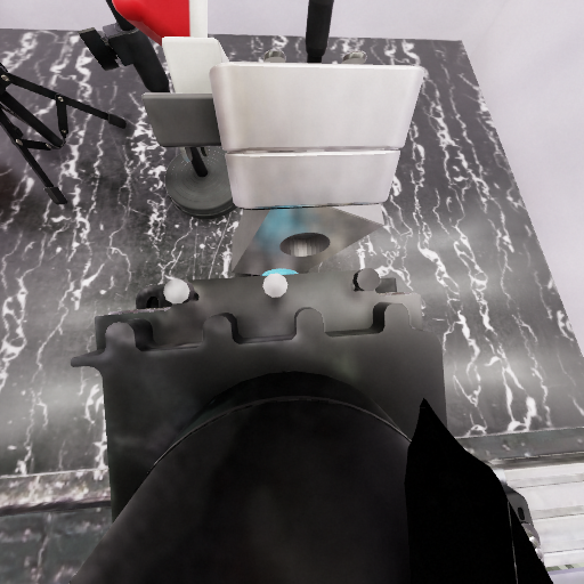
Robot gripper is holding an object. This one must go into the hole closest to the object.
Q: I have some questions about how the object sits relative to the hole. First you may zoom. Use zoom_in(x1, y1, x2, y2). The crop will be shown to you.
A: zoom_in(180, 160, 370, 350)
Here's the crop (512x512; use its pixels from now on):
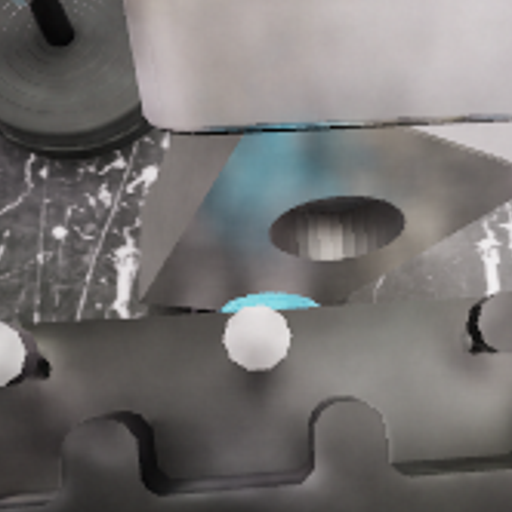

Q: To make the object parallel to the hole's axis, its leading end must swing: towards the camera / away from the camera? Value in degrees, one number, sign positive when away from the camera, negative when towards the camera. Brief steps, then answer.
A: If it were straight, the object would be seen about 72° from end-on
It's seen about 65° from end-on
Its rear end leans 72 - 65 = 7° towards the camera, so its leading end points away from the camera
Answer: -7

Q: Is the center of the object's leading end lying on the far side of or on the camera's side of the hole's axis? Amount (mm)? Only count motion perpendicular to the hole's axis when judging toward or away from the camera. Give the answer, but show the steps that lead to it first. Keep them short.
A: Leading end at (269, 313), hole at (336, 231)
Gap along the axis ≈ 22.5 mm
Pushed straight in, it lands at (266, 250)
Its miss has a component of 14.0 px away from the camera
Scale that way ≈ 1.33 px/mm
Offset = 14.0 / 1.33 = 10.5 mm
Answer: far side, 10.5 mm

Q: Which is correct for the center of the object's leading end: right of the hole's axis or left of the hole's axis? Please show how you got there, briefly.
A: Leading end at (269, 313), hole at (336, 231)
Gap along the axis ≈ 22.5 mm
Pushed straight in, it lands at (266, 250)
Its miss has a component of 71.1 px left
Scale that way ≈ 3.02 px/mm
Offset = 71.1 / 3.02 = 23.5 mm
Answer: left

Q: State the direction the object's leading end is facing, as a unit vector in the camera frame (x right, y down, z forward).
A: [-0.07, -0.94, 0.35]
